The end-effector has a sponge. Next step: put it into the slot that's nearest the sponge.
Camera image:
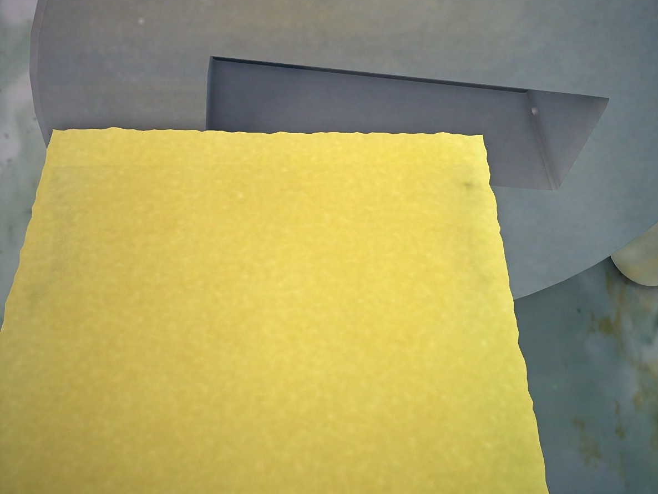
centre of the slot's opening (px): x=403, y=130
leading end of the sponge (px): x=273, y=171
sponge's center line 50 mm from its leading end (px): x=266, y=467
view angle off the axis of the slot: 43.7°
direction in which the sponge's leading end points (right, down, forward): [-0.04, -0.82, 0.57]
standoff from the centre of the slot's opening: 10.5 mm
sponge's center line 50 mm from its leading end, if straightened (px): x=275, y=453
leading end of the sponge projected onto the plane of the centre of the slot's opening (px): x=273, y=127
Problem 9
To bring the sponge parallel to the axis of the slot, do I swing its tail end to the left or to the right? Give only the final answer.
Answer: right
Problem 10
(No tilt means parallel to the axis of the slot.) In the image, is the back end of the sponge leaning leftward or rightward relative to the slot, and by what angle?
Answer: Leftward, 1.9°
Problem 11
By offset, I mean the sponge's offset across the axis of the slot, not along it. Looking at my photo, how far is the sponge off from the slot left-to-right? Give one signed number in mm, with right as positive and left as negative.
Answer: -22.8 mm
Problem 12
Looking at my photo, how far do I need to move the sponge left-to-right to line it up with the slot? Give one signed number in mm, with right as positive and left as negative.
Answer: +22.8 mm
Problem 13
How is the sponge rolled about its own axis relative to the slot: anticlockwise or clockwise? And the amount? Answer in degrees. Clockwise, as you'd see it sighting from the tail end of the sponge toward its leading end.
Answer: anticlockwise, 7.1°
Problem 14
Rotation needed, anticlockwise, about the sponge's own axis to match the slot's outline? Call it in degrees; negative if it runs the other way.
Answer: -7.1
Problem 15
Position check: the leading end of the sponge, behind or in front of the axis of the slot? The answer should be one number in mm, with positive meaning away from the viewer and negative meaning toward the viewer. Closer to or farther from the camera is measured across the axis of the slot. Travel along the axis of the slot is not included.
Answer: -3.0
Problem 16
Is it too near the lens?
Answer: Yes
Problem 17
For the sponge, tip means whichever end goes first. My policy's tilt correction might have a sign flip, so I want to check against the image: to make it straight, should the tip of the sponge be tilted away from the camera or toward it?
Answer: The tip should be tilted away from the camera.
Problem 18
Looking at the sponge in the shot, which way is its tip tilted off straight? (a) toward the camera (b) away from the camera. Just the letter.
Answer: a
